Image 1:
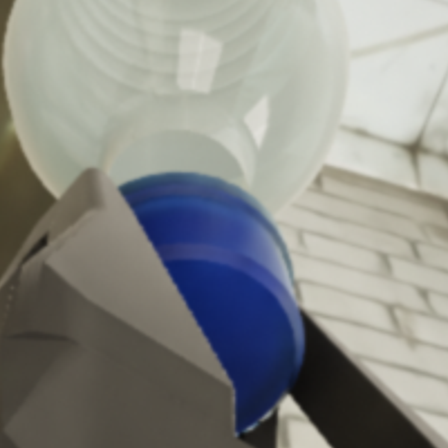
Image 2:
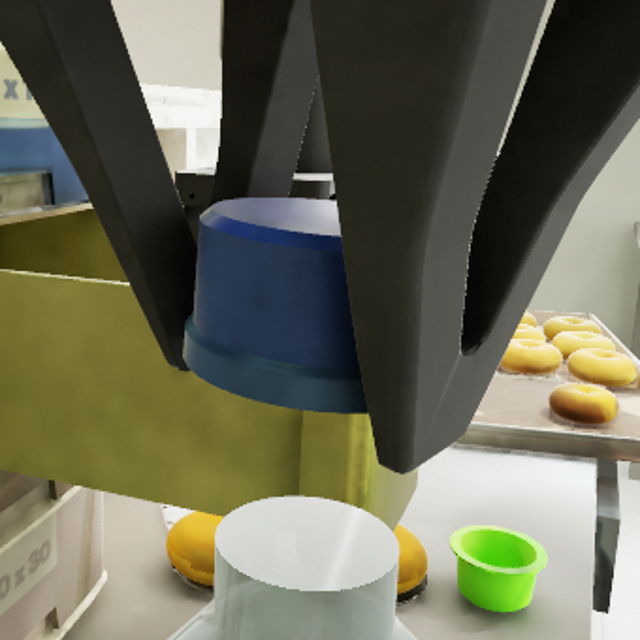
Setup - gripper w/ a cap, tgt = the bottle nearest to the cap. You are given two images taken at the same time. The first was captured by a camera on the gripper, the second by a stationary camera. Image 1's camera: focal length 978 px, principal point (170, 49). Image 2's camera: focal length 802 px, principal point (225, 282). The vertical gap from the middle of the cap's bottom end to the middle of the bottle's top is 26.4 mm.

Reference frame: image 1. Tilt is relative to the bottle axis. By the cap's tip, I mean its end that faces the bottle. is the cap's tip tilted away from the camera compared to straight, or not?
no

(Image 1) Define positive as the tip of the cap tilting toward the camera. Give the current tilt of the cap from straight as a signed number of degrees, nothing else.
2

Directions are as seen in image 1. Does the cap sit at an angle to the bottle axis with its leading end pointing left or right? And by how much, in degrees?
Left, 3 deg

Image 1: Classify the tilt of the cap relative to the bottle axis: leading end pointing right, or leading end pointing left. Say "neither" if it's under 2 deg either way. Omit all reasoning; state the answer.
Left
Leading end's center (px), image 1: (175, 275)
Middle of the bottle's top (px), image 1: (176, 197)
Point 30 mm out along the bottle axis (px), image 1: (176, 286)
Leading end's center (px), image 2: (313, 361)
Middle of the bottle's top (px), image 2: (306, 538)
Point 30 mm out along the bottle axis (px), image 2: (315, 335)
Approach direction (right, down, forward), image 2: [-0.02, 0.98, 0.20]
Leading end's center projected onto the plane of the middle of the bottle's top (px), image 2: (305, 539)
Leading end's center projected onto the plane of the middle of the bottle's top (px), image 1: (175, 198)
